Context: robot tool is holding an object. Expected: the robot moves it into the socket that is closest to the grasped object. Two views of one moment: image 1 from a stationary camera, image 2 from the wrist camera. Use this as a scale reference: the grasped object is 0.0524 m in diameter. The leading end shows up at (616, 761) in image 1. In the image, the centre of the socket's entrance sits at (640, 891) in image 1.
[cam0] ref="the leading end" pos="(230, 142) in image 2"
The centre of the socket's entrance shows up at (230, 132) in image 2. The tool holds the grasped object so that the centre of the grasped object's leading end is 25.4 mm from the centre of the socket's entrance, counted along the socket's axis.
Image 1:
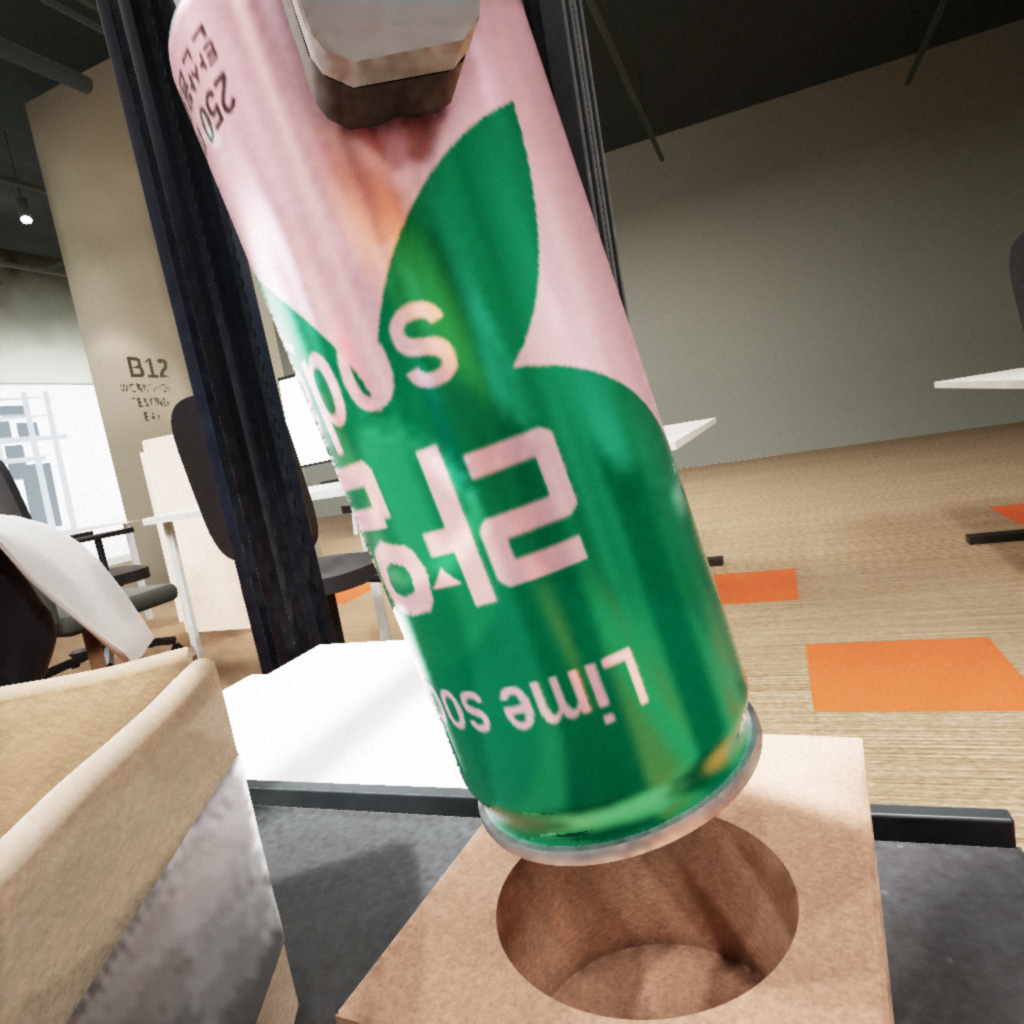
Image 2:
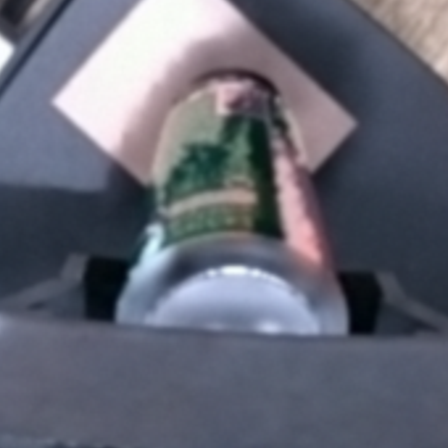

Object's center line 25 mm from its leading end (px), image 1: (570, 636)
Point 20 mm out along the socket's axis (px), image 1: (624, 790)
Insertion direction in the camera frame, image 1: [0.17, 0.98, 0.12]
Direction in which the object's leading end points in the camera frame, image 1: [0.35, 0.93, 0.15]
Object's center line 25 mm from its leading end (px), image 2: (230, 167)
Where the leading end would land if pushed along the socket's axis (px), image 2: (229, 133)
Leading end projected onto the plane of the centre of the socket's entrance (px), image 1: (637, 890)

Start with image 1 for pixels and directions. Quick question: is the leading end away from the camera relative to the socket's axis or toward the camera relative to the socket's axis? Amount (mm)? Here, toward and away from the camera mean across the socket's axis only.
0 mm

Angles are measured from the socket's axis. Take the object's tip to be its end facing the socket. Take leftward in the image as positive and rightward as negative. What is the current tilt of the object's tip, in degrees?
-10°

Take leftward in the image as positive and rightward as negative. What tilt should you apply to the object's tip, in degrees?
10°

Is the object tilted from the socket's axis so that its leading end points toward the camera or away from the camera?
Away
